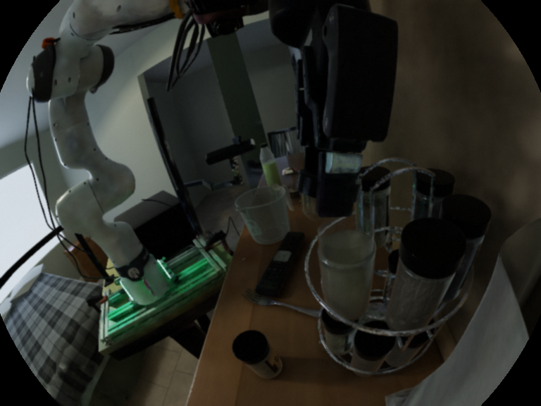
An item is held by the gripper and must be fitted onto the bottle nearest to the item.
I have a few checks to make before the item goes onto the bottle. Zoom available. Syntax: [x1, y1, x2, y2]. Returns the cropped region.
[260, 110, 430, 280]
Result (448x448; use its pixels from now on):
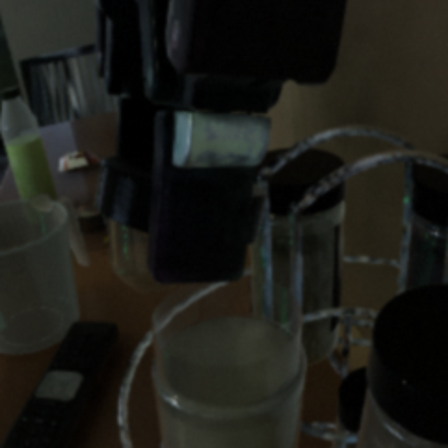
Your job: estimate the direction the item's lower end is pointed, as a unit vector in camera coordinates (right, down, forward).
[-0.12, 0.94, 0.32]
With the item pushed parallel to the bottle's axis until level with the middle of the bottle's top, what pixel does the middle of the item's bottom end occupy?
(190, 320)
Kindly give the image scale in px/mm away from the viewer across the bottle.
2.4
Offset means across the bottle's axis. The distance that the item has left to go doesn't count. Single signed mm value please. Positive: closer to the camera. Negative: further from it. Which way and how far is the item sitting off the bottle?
-18
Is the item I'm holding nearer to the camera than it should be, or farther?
It's farther than it should be.
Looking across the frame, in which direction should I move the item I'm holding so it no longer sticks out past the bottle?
To the right.
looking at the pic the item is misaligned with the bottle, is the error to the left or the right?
to the left
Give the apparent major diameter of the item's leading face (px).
167 px
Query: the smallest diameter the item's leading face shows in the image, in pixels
39 px
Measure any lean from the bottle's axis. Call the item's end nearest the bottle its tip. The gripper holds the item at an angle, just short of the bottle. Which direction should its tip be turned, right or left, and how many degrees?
Right, 19 degrees
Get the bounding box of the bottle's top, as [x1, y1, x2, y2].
[151, 311, 304, 412]
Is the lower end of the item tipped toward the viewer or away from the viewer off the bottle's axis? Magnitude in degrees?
Toward, 12 deg
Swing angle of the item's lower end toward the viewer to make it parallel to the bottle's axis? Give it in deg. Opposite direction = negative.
-12
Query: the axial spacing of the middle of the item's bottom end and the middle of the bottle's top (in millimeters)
34 mm
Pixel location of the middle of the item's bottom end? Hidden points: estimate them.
(176, 218)
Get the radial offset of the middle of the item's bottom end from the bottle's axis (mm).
21 mm
